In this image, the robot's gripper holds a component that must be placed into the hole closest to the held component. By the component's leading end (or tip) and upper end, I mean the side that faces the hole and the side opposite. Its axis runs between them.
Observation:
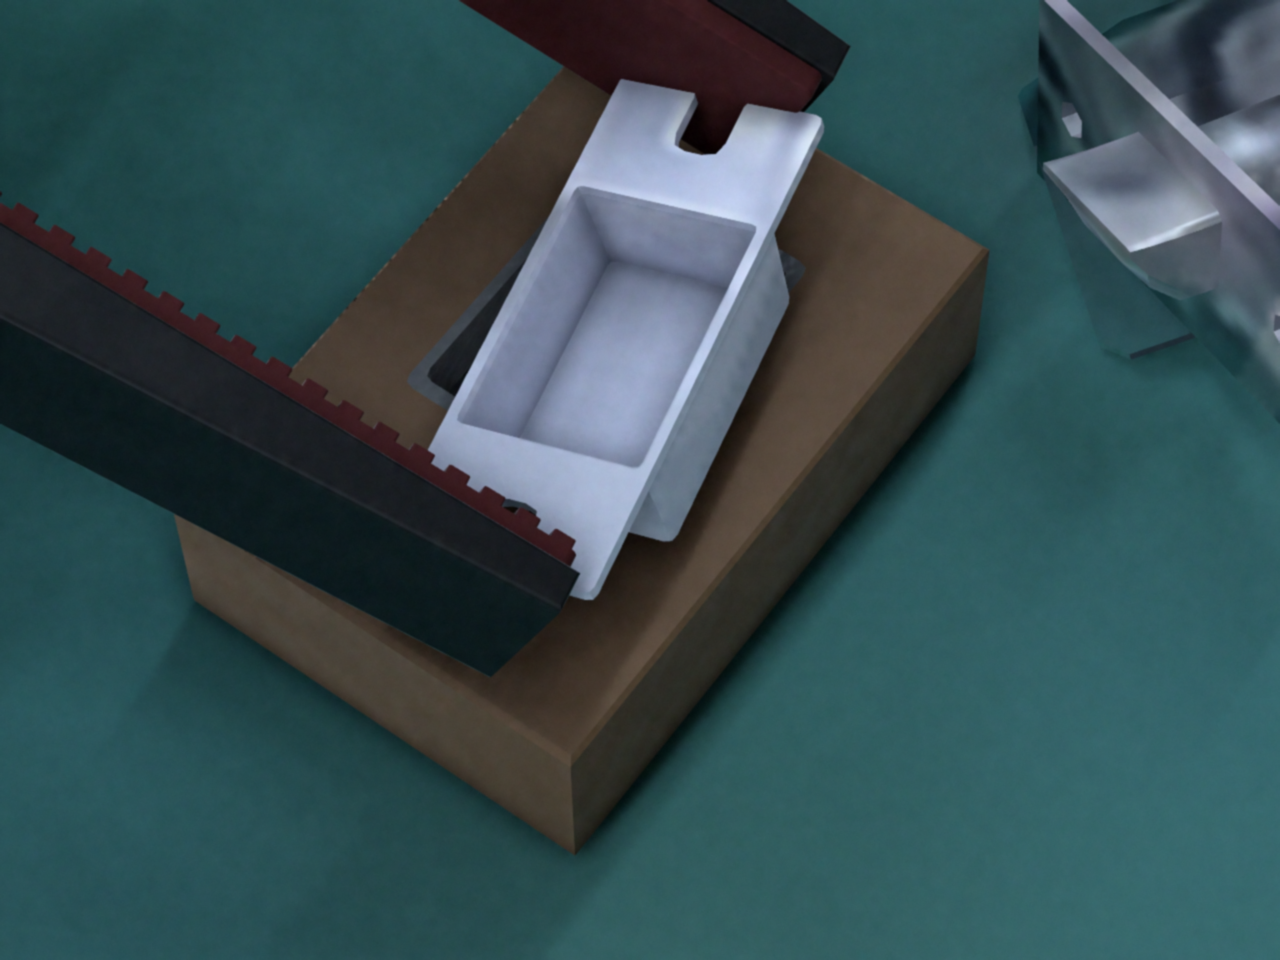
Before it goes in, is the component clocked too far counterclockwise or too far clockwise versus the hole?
counterclockwise
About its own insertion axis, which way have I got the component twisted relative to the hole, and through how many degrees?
Counterclockwise, through 12 degrees.
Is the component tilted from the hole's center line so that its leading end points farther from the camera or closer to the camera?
Closer
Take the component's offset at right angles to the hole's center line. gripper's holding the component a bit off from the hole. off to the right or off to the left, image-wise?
to the right
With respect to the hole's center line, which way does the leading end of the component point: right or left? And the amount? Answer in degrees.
Right, 14°
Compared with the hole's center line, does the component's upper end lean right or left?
Left
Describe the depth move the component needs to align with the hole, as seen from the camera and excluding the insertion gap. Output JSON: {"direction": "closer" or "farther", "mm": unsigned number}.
{"direction": "farther", "mm": 13.0}
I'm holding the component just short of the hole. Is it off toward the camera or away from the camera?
It's off toward the camera.
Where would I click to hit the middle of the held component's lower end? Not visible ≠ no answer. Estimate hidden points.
(640, 397)
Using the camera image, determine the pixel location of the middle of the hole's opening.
(607, 324)
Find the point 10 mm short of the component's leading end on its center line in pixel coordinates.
(617, 346)
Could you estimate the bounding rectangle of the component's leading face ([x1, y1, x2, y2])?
[485, 255, 794, 547]
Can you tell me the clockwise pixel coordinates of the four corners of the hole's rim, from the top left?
(609, 164), (790, 272), (606, 492), (423, 376)
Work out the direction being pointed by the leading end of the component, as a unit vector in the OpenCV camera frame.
[0.24, 0.52, 0.82]
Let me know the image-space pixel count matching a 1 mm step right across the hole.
9.0
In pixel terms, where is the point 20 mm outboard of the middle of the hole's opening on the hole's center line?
(605, 225)
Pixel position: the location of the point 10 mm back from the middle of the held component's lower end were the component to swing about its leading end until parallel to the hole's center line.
(640, 349)
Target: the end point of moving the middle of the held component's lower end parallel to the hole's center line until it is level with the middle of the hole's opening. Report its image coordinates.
(641, 424)
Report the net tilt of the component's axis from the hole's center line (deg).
14°
